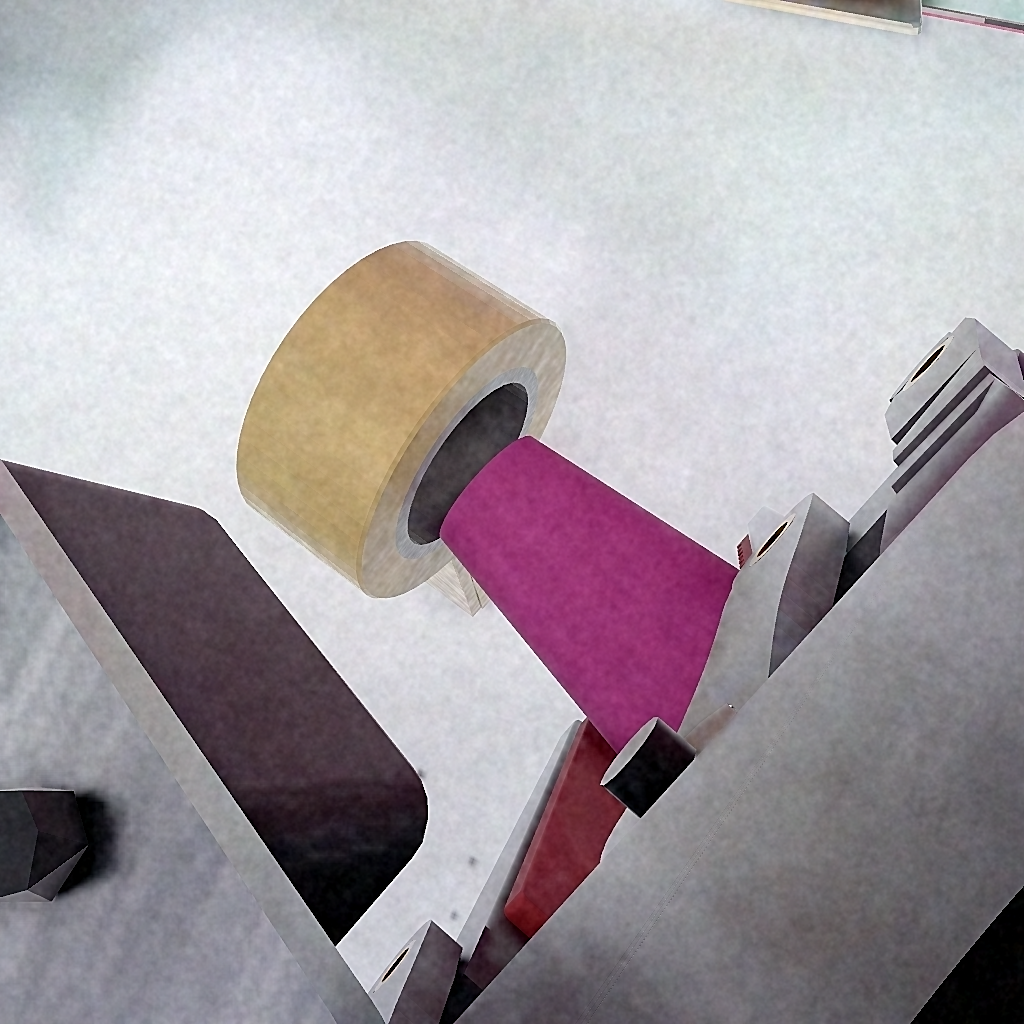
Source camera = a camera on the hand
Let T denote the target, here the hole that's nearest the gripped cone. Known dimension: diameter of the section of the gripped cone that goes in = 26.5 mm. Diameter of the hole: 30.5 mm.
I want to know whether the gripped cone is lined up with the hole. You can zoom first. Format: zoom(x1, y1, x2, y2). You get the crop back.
zoom(280, 170, 880, 770)
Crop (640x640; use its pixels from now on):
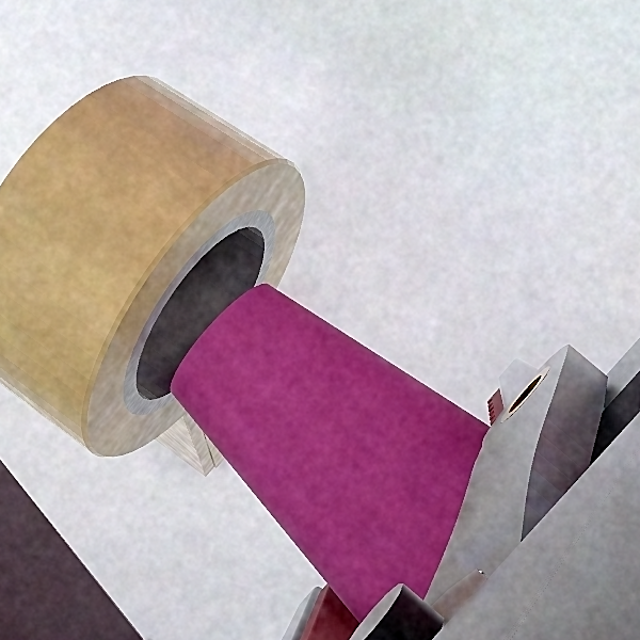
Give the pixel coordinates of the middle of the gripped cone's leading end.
[220, 339]
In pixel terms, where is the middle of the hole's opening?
[202, 314]
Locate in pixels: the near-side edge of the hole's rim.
[172, 293]
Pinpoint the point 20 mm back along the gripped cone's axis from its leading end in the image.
[322, 428]
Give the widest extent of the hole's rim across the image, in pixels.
204
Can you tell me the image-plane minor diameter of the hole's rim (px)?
68
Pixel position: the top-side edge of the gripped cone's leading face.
[269, 282]
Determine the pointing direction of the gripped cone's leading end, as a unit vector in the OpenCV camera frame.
[-0.74, -0.65, 0.20]
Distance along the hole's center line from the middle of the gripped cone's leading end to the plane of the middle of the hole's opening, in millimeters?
5 mm
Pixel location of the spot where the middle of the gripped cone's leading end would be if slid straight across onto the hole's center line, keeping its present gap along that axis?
[229, 333]
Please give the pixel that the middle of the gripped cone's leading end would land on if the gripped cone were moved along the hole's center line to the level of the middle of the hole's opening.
[193, 320]
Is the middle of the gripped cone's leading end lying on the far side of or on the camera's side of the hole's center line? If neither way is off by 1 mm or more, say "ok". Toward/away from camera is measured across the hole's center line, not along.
Camera's side
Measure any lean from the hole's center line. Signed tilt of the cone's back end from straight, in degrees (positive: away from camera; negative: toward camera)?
+4°
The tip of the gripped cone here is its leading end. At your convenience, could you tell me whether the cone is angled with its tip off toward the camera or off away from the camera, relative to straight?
Toward
